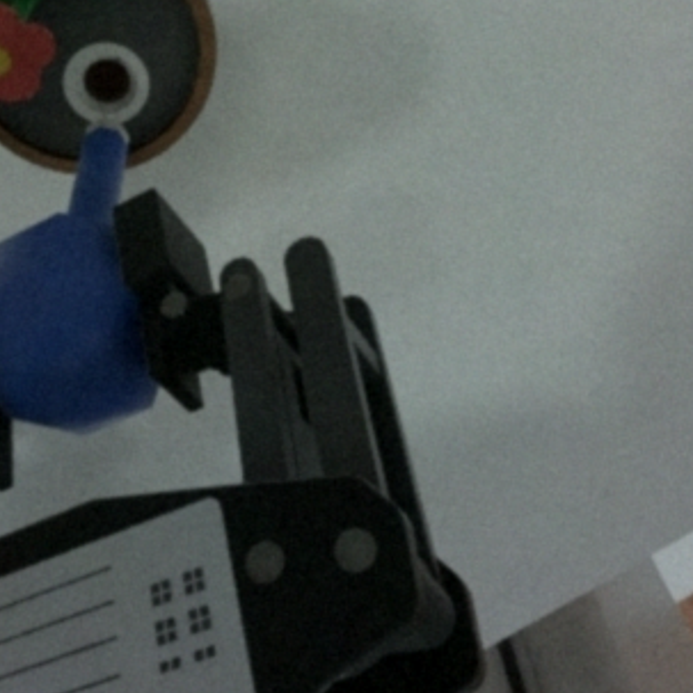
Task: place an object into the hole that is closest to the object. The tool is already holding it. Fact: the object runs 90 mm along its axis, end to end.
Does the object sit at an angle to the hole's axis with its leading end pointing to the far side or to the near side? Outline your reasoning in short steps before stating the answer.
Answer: If it were straight, the object would be seen about 24° from end-on
It's seen about 26° from end-on
Its rear end leans 26 - 24 = 2° to the far side, so its leading end points to the near side
Answer: Near side
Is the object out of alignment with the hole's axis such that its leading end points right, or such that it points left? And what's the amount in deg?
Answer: Left, 2°
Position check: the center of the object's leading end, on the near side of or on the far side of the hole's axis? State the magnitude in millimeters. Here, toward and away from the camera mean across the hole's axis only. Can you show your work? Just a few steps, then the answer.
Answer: Leading end at (107, 134), hole at (106, 84)
Gap along the axis ≈ 22.4 mm
Pushed straight in, it lands at (115, 100)
Its miss has a component of 13.0 px to the far side
Scale that way ≈ 3.65 px/mm
Offset = 13.0 / 3.65 = 3.6 mm
Answer: Far side, 3.6 mm
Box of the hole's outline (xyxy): [76, 56, 135, 111]
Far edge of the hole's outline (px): (98, 110)
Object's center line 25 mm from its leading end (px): (97, 185)
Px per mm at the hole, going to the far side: 3.7
